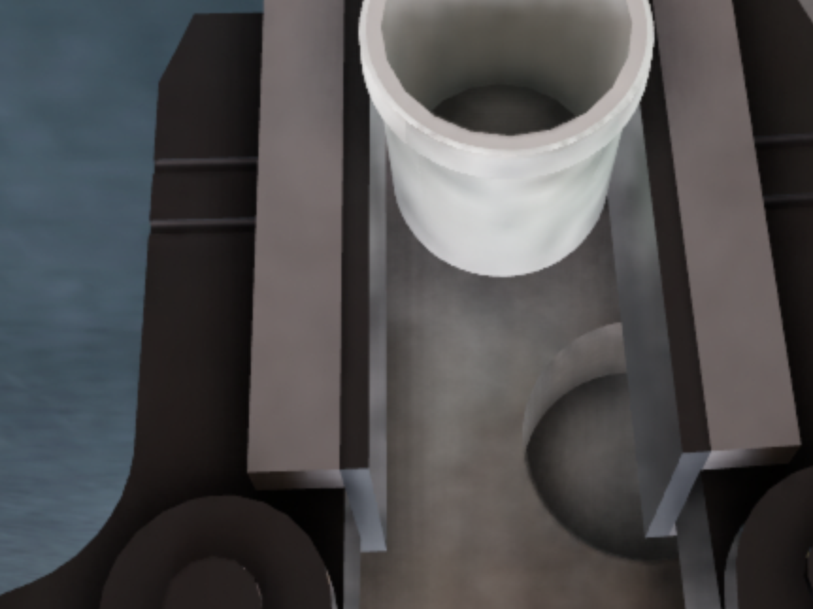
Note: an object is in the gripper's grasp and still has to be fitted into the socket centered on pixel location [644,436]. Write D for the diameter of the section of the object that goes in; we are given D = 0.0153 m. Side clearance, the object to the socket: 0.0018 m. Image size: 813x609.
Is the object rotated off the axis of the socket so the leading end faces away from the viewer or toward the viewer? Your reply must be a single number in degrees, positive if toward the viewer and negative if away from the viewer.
1
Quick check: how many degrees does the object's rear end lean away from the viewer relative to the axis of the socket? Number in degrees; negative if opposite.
1
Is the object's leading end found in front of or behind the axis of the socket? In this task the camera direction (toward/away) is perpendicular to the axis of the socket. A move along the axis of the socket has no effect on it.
Behind
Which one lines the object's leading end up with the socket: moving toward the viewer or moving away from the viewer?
Toward
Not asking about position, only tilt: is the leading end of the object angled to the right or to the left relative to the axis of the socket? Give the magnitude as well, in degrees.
Left, 1°
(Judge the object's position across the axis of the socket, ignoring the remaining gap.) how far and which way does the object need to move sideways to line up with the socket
12.3 mm right
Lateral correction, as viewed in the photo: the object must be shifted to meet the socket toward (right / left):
Right
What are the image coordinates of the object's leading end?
(500, 187)
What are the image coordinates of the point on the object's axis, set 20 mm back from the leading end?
(506, 40)
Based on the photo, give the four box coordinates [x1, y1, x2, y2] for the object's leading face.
[396, 95, 604, 284]
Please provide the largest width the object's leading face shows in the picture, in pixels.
209 px
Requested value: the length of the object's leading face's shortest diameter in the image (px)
188 px
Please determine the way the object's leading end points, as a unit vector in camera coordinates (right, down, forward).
[-0.02, 0.49, 0.87]
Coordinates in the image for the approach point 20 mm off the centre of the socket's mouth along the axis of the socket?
(665, 351)
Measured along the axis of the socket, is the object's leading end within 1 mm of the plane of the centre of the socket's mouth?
No
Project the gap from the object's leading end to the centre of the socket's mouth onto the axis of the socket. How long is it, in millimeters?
21.2 mm
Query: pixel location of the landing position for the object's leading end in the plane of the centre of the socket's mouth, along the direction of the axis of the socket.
(502, 296)
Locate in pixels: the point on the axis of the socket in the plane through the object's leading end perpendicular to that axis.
(666, 345)
